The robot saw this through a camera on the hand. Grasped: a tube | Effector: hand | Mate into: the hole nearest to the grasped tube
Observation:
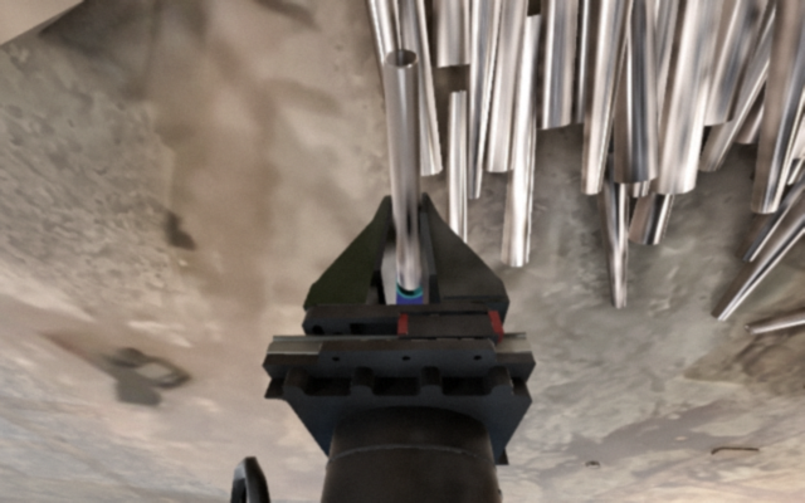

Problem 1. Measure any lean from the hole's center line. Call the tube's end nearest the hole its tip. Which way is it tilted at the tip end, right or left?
left
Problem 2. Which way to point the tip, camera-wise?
Toward the camera.
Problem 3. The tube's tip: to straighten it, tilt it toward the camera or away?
Toward, by 7°.
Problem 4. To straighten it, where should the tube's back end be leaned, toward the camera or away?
It should be leaned away from the camera.
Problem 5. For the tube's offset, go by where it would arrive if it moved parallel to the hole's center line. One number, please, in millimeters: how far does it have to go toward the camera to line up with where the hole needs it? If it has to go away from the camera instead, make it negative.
+3 mm
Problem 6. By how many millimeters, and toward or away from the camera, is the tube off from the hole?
3 mm away from the camera.
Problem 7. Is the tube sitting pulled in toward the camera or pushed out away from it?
Pushed out away from the camera, 3 mm.
